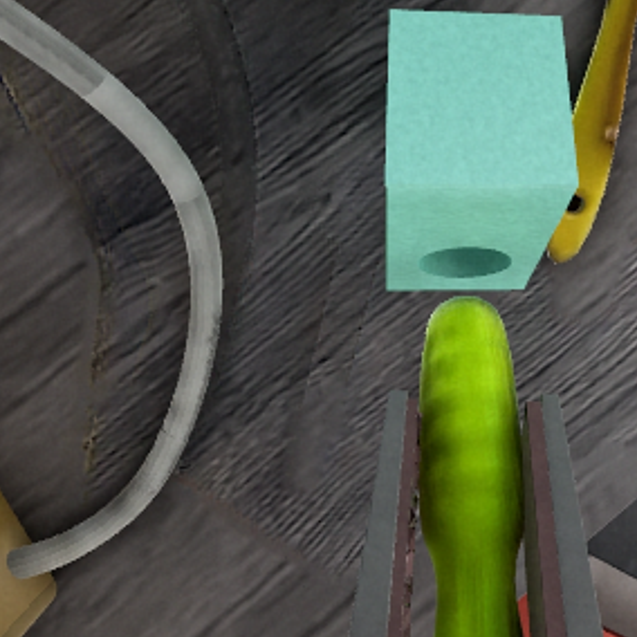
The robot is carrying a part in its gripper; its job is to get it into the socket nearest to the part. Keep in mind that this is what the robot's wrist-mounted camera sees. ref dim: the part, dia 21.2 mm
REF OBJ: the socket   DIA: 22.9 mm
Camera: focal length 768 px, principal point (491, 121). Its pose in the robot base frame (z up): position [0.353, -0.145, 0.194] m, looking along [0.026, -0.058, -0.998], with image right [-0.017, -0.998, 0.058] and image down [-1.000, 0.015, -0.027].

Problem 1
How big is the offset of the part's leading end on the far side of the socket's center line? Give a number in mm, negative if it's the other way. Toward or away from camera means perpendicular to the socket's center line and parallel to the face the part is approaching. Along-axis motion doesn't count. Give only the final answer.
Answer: -3.0
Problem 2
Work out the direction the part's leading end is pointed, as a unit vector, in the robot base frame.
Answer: [0.74, 0.01, -0.67]
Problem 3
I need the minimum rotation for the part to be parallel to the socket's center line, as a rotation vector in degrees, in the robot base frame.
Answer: [0, -15, -1]
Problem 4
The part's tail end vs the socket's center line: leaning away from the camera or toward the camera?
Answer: toward
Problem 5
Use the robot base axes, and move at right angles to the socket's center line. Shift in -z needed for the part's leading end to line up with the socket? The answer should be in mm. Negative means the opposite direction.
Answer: 2.7
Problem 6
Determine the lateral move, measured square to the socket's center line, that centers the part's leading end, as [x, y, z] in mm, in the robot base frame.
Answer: [-1.4, -0.4, -2.7]
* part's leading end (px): (464, 305)
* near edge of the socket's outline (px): (464, 247)
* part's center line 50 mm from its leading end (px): (474, 542)
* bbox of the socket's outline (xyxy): [417, 247, 511, 277]
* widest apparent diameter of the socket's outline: 94 px
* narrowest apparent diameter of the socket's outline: 30 px
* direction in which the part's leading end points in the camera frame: [-0.06, -0.72, 0.69]
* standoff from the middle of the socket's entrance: 11.2 mm
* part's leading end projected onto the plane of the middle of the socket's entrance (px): (463, 259)
